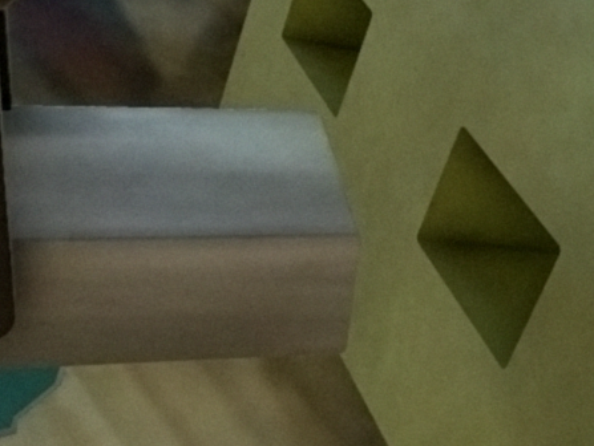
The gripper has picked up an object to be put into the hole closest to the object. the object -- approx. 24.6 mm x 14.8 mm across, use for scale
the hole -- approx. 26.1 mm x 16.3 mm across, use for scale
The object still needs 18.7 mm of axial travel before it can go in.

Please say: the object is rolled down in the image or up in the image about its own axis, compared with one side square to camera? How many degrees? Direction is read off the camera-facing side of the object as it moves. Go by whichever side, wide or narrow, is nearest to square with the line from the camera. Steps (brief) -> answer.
Across its leading end, its midline runs from [325, 283] to [339, 167]
Square to the camera, that would run from [333, 297] to [330, 157]
So it's rolled about 35° down in the image
Answer: 35° down
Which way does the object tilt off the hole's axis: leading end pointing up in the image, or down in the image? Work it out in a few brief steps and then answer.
Leading end at [332, 227]
30 mm back along its center line: [31, 231]
If it were straight, that would be at [40, 199]
The difference has a component of 33.9 px down in the image
At about 10.48 px/mm, that's 33.9 / 10.48 = 3.2 mm
Its rear end leans asin(3.2 / 30) = 6° that way, so its leading end points up in the image
Answer: up
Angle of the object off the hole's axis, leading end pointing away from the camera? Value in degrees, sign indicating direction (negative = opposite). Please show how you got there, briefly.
If it were straight, the object would be seen about 64° from end-on
It's seen about 78° from end-on
Its rear end leans 78 - 64 = 14° farther from the camera, so its leading end points closer to the camera
Answer: -14
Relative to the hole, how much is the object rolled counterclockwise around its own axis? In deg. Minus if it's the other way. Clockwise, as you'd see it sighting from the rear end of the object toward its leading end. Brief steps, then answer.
Across its leading end, its midline runs from [325, 283] to [339, 167]
Matched to the hole, that would run from [325, 284] to [339, 166]
So it's rolled about 1° clockwise
Answer: -1
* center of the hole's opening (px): [482, 243]
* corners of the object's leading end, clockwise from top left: [318, 107], [364, 236], [347, 356], [306, 220]
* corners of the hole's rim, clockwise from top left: [461, 123], [562, 249], [504, 372], [415, 238]
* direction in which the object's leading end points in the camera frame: [0.95, -0.03, 0.32]
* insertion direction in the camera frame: [0.84, 0.06, 0.53]
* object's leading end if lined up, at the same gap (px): [332, 229]
